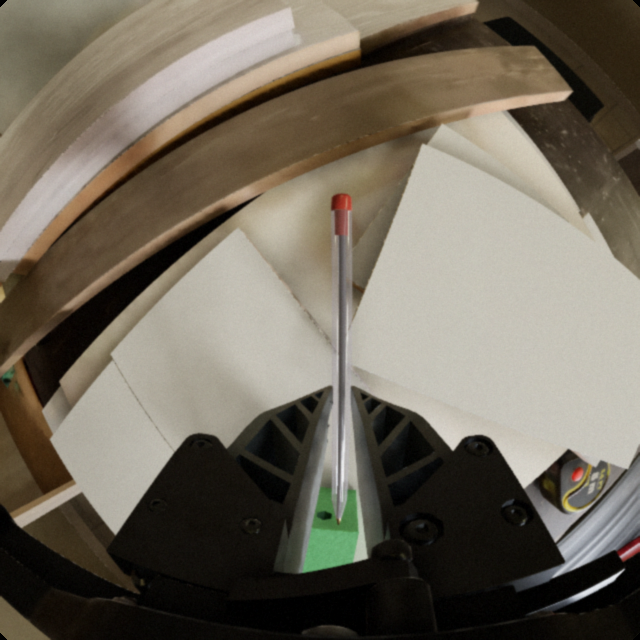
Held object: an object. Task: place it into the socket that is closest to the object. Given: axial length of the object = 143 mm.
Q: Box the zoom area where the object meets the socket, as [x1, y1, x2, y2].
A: [290, 450, 390, 550]
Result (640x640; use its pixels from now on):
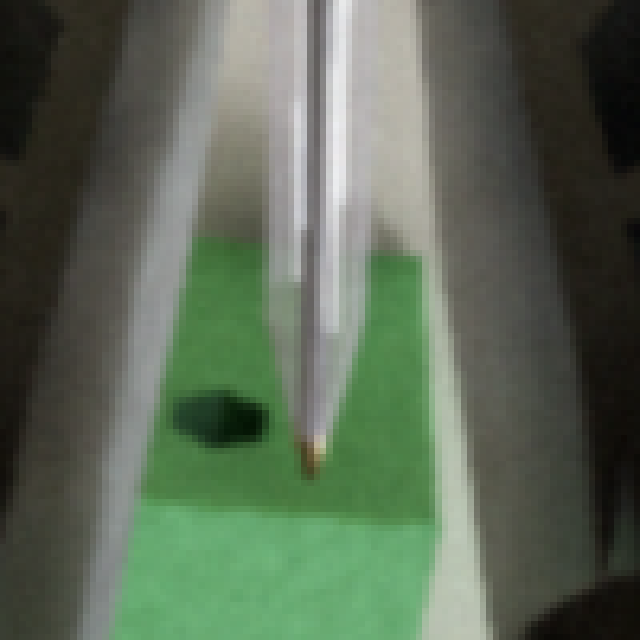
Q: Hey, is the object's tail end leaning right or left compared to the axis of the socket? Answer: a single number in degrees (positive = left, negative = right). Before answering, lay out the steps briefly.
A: Leading end at (310, 479)
30 mm back along its center line: (319, 197)
If it were straight, that would be at (356, 150)
The difference has a component of 33.2 px left
At about 14.62 px/mm, that's 33.2 / 14.62 = 2.3 mm
Its tail end leans asin(2.3 / 30) = 4° that way, so its leading end points right
Answer: 4
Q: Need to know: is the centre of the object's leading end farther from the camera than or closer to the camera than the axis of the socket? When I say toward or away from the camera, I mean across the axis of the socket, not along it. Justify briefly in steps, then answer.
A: Leading end at (310, 479), socket at (219, 419)
Gap along the axis ≈ 0.6 mm
Pushed straight in, it lands at (309, 485)
Its miss has a component of 56.2 px closer to the camera
Scale that way ≈ 7.21 px/mm
Offset = 56.2 / 7.21 = 7.8 mm
Answer: closer
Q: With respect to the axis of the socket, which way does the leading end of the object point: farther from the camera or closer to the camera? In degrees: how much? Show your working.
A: If it were straight, the object would be seen about 53° from end-on
It's seen about 41° from end-on
Its tail end leans 53 - 41 = 12° closer to the camera, so its leading end points farther from the camera
Answer: farther, 12°
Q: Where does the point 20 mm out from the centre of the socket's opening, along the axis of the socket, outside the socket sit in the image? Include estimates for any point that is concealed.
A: (244, 213)
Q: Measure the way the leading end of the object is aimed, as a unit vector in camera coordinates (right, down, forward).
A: [0.01, 0.98, 0.19]
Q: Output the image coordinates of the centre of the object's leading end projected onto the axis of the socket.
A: (220, 412)
